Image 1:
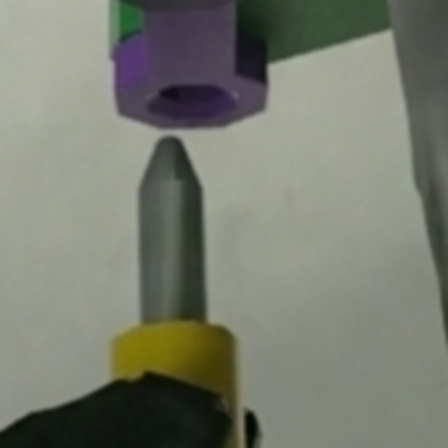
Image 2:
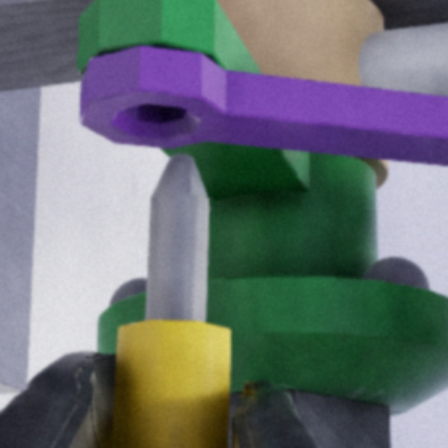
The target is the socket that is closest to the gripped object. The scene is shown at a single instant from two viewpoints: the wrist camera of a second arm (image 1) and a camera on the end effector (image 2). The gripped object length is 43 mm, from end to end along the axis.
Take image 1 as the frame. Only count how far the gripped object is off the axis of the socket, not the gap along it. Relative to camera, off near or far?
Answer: Near
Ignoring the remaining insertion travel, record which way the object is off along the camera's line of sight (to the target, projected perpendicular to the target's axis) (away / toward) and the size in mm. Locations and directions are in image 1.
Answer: Toward, 2.8 mm
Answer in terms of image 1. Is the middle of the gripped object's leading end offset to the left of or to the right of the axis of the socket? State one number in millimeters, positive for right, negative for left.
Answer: -2.7
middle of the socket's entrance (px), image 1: (191, 101)
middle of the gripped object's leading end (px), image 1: (169, 138)
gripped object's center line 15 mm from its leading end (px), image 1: (172, 271)
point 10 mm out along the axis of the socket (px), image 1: (194, 185)
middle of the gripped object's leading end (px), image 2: (181, 156)
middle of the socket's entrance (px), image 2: (155, 121)
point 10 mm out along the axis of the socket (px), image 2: (153, 197)
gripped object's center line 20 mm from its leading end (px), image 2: (176, 315)
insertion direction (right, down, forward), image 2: [0.00, -0.96, 0.26]
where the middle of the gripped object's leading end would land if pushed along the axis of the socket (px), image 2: (182, 115)
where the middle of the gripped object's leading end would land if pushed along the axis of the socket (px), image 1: (168, 93)
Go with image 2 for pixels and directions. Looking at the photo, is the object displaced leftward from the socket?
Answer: No
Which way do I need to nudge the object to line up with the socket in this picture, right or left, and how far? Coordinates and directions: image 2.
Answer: Left, 3.3 mm
